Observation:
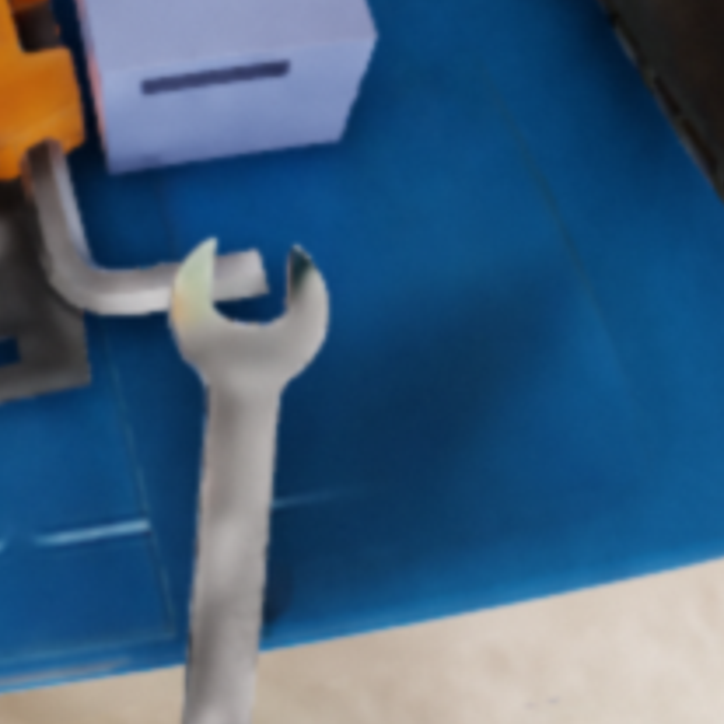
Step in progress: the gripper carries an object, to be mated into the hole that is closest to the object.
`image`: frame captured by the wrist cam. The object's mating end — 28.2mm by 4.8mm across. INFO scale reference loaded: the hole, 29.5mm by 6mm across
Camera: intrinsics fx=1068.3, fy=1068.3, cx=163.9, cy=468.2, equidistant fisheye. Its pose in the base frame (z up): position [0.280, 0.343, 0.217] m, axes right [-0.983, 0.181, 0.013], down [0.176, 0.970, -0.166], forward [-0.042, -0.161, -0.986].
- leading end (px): (253, 243)
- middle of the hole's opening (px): (215, 77)
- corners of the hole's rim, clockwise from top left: (139, 80), (291, 59), (288, 75), (140, 96)
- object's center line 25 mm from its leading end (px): (243, 380)
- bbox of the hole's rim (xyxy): [139, 59, 291, 96]
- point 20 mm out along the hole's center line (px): (237, 167)
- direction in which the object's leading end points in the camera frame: [0.08, -0.99, 0.08]
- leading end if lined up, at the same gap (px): (255, 248)
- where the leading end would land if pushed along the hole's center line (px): (213, 71)
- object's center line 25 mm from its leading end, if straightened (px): (282, 376)
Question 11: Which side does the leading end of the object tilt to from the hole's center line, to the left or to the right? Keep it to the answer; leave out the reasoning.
right
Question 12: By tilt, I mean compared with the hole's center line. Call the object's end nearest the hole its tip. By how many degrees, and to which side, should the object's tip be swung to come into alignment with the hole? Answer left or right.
16 degrees, left
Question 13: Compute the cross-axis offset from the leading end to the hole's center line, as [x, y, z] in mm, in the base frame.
[-0.6, 0.0, -2.3]
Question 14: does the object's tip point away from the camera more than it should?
no
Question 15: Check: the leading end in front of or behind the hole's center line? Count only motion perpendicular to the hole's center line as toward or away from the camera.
in front
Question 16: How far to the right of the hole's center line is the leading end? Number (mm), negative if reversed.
-0.2
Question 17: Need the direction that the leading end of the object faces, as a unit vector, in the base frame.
[-0.26, -0.96, 0.09]
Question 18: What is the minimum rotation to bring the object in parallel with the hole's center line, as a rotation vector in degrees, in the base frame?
[5, 0, 15]
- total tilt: 16 degrees
